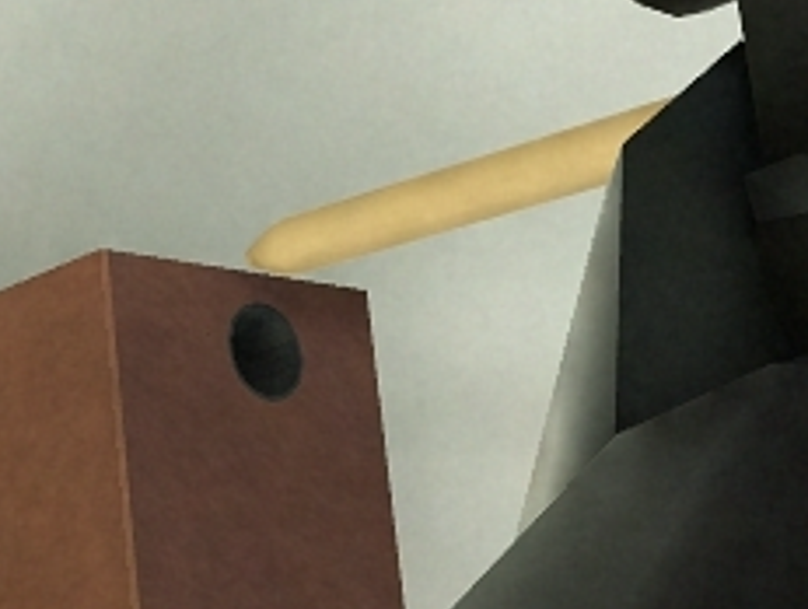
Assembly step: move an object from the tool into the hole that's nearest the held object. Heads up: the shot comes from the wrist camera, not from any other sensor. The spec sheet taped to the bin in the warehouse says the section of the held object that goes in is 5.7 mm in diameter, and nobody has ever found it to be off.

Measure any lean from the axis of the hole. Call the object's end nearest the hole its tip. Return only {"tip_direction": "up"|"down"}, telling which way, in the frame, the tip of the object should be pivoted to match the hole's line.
{"tip_direction": "down"}

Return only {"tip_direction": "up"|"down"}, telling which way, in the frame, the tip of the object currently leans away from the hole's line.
{"tip_direction": "up"}

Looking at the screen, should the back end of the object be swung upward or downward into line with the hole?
upward

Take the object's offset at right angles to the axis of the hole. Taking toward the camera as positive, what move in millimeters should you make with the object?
-3.3 mm

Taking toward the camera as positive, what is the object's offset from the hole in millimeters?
3.3 mm

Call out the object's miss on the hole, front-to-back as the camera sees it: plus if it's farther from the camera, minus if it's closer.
-3.3 mm

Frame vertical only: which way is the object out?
Toward the top

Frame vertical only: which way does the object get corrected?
Toward the bottom

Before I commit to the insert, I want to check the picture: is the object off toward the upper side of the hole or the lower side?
It's off toward the upper side in the picture.

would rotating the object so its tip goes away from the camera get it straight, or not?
no
